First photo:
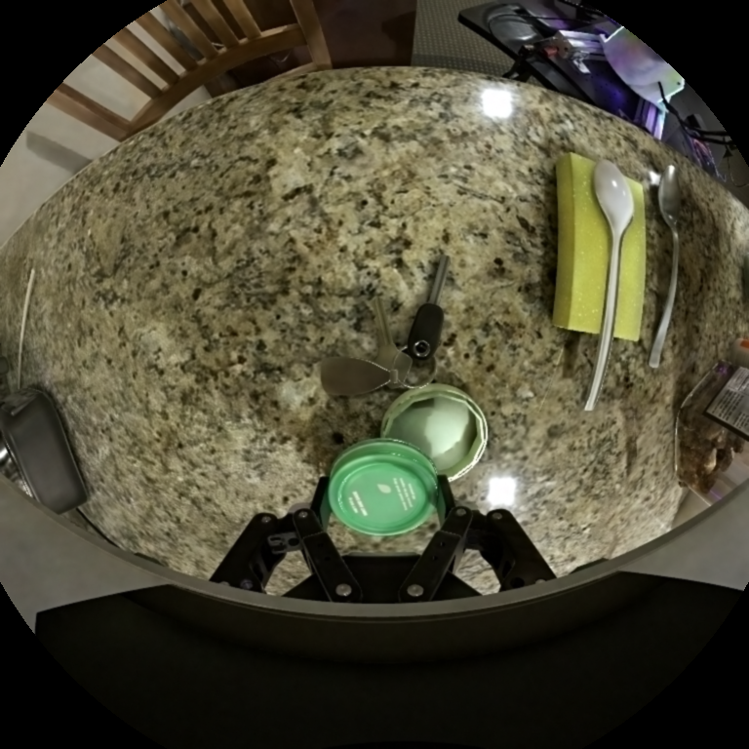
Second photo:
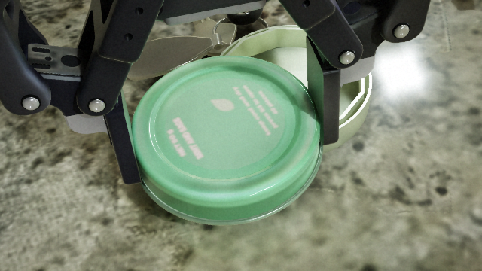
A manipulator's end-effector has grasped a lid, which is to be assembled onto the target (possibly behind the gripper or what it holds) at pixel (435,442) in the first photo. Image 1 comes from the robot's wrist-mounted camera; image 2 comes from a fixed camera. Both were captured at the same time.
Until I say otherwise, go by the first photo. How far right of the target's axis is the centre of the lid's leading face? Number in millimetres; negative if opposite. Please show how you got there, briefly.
Leading end at (383, 485), target at (435, 442)
Gap along the axis ≈ 1.4 mm
Pushed straight on, it lands at (383, 484)
Its miss has a component of 56.5 px left
Scale that way ≈ 1.59 px/mm
Offset = 56.5 / 1.59 = 35.5 mm
=> -35.5
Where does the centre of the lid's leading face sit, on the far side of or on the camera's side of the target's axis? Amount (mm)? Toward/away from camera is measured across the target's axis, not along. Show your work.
The first photo: leading end at (383, 485), target at (435, 442)
The second photo: leading end at (227, 144), target at (290, 75)
Let g be the gap along the axis, d the offset away from the first photo's camera, and s the offset to the right in the first photo
s ≈ -35.5 mm
In the first photo it looks 17.8 mm out along the axis: 0.51 g + 0.85 d + 0.17 s = 17.8
In the second photo it looks -25.5 mm out along the axis: 0.71 g - 0.67 d + 0.24 s = -25.5
Solving: g = 1.6 mm, d = 27.1 mm
=> far side, 27.1 mm
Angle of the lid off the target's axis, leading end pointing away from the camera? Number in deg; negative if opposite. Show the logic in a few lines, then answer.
If it were straight, the lid would be seen about 37° from end-on
It's seen about 38° from end-on
Its rear end leans 38 - 37 = 1° away from the camera, so its leading end points towards the camera
=> -1
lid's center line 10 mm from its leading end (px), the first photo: (383, 495)
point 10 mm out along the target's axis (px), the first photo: (437, 450)
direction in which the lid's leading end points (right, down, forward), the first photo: [0.03, -0.29, 0.96]
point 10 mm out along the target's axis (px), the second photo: (289, 58)
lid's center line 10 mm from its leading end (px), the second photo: (225, 127)
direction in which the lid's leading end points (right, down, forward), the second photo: [0.05, 0.63, 0.77]
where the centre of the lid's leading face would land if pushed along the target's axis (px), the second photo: (227, 146)
